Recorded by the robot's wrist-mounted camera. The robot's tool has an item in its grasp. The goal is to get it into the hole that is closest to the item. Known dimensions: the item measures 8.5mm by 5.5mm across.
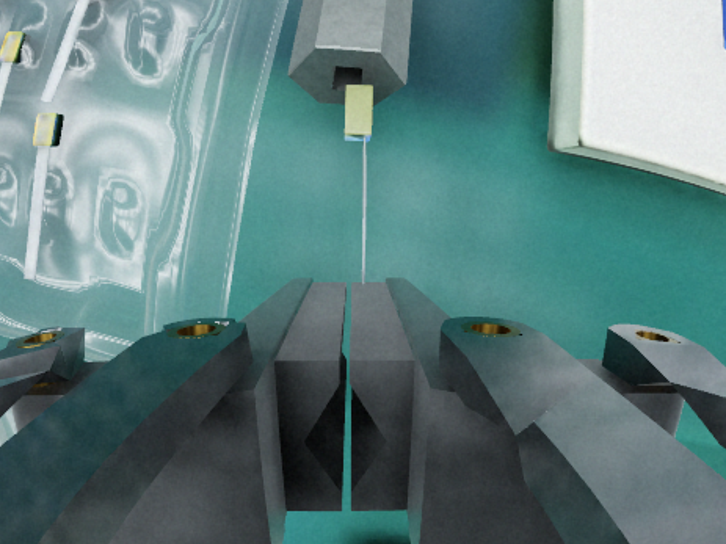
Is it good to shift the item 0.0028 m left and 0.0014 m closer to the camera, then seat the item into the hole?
Not yet. Swing the item's tail end 5 deg left and 19 deg closer to the camera, pivoting on its leading end. Then make that move, and slide it straight in.
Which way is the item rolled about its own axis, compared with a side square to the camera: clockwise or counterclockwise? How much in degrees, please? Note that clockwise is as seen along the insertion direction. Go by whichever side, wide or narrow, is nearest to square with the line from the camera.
Clockwise, 1 deg
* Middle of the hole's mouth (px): (346, 79)
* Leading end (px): (358, 88)
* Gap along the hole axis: 0.0013 m
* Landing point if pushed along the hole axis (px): (359, 84)
